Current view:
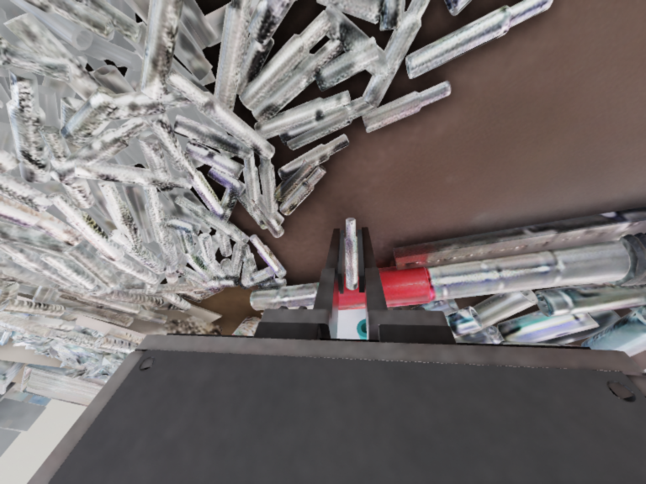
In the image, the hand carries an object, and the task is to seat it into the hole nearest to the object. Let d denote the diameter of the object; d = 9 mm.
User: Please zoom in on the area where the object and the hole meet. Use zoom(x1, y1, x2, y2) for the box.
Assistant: zoom(290, 240, 420, 370)
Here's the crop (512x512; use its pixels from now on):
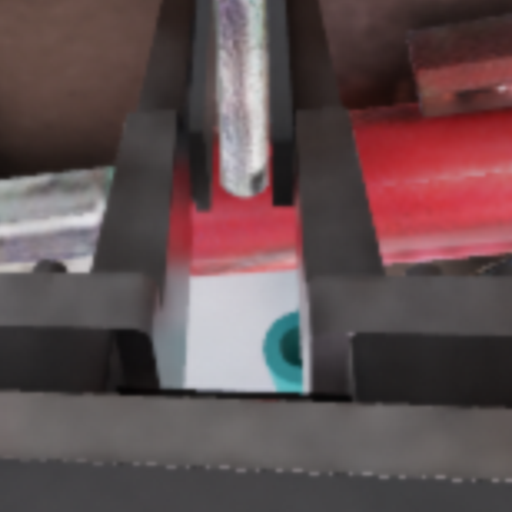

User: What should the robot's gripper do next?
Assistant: Swing the object's back end 12° to the left and 9° nearer to the camera, pivoting on its leading end. Shift the object 1.3 mm to the right and 3.3 mm nearer to the camera. Then guide it straight in.

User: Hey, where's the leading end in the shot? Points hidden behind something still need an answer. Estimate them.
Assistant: [244, 182]

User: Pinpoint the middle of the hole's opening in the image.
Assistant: [301, 346]

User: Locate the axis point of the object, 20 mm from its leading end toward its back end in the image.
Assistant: [242, 97]

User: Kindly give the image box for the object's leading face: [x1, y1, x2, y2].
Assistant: [221, 167, 267, 198]

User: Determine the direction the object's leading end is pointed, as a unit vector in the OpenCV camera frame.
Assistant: [0.08, 0.86, 0.50]

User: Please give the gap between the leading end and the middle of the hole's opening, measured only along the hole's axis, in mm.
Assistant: 58.4 mm

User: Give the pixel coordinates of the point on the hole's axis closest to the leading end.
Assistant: [255, 194]

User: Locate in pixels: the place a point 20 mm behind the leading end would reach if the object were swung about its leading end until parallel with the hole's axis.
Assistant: [223, 114]

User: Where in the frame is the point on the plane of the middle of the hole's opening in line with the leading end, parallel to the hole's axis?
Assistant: [291, 334]

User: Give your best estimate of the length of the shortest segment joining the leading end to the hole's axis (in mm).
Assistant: 3.6 mm
